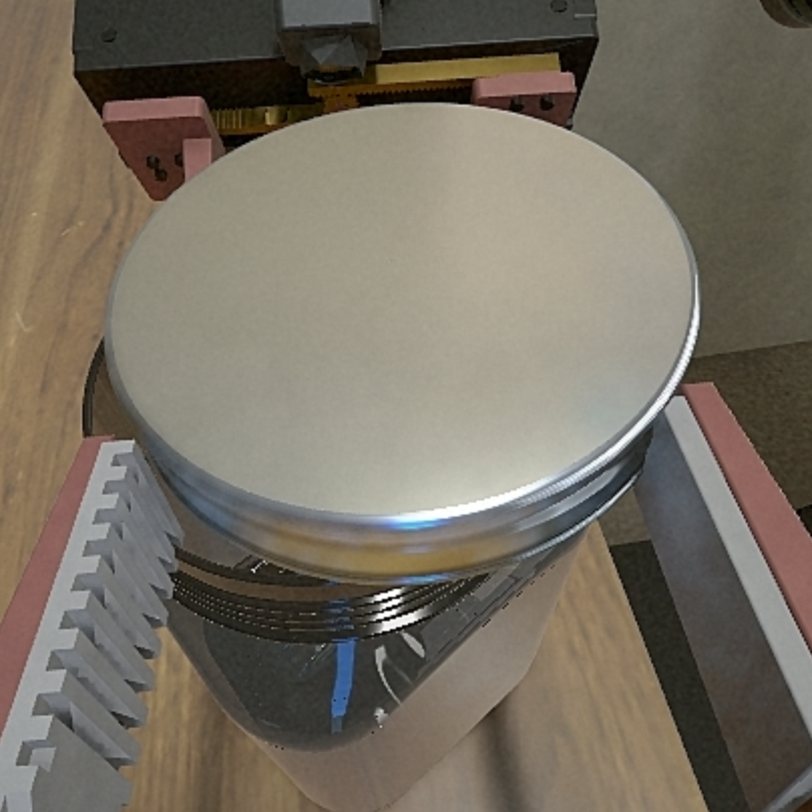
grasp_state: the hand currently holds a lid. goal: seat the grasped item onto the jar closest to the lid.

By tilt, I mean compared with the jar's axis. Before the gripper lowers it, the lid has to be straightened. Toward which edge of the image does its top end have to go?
Right
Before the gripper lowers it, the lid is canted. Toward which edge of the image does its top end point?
Left
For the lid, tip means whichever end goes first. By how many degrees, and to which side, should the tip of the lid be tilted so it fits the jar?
3° to the left
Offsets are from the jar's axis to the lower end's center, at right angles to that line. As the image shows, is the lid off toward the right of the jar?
Yes
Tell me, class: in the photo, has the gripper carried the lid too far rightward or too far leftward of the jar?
It has carried it too far rightward.
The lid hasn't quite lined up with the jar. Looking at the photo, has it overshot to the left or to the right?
It has overshot to the right.
